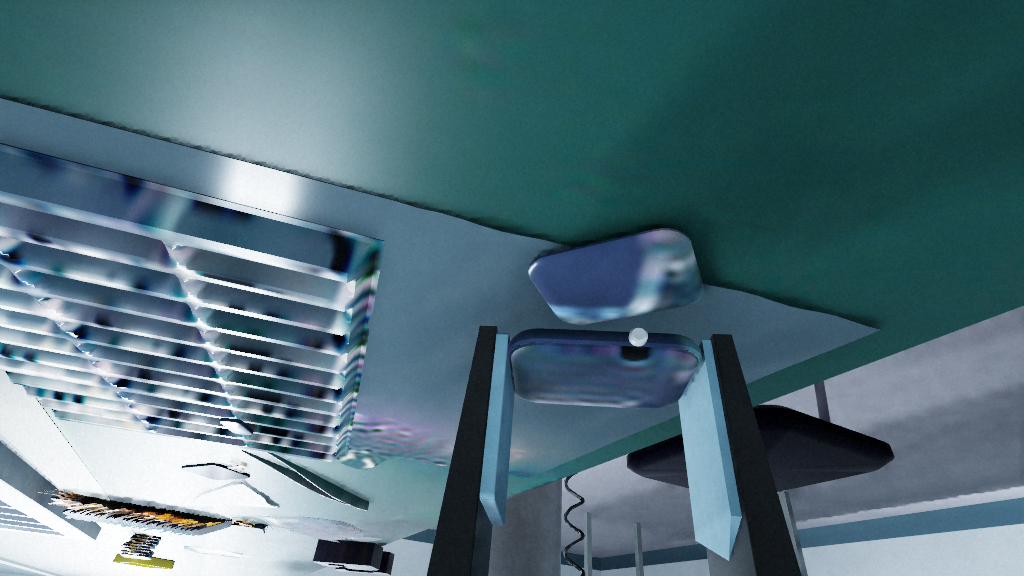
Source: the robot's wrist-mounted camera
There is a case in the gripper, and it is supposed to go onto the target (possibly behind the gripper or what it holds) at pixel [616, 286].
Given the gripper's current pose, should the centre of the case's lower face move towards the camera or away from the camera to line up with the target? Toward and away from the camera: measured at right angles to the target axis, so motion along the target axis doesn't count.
away
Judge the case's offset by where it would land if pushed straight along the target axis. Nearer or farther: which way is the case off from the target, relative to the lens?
Nearer
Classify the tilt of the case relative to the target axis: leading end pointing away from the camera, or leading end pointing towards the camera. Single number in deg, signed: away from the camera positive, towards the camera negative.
-0.6
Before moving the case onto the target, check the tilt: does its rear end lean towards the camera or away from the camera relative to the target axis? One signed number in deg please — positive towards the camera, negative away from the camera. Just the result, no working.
-0.6
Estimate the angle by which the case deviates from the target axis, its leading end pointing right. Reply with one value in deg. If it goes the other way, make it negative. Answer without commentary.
0.5
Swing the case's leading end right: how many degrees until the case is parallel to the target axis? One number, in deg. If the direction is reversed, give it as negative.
-0.5
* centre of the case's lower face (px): (599,358)
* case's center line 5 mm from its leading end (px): (599,376)
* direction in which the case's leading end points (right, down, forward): [0.08, -0.82, 0.57]
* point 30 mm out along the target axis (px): (621,379)
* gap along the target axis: 28 mm
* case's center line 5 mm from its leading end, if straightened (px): (599,376)
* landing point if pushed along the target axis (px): (596,270)
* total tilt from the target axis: 0.8°
